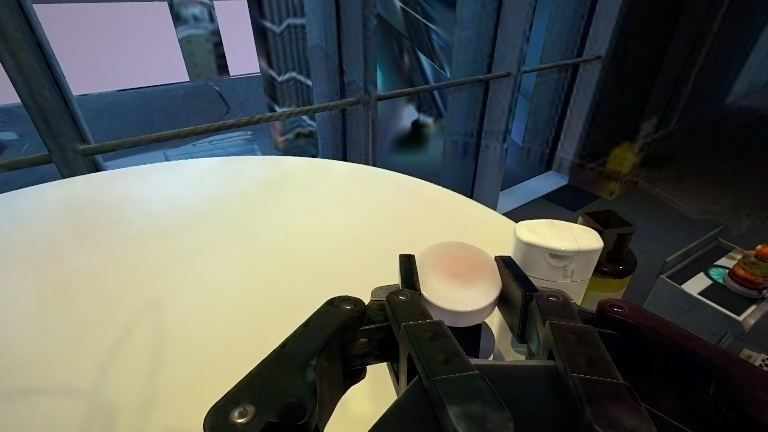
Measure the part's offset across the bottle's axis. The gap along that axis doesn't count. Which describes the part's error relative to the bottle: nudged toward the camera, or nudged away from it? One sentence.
It's nudged away from the camera.
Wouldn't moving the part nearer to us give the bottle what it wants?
Yes
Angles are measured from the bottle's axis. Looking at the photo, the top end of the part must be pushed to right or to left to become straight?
left
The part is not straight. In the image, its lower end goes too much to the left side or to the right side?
left
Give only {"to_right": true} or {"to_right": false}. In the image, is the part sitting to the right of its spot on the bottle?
{"to_right": false}
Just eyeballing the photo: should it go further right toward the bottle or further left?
It should go further right.
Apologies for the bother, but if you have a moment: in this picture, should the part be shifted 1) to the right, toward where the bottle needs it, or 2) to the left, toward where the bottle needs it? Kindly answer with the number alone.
1
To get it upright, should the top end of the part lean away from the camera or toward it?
away
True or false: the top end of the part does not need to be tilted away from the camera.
False
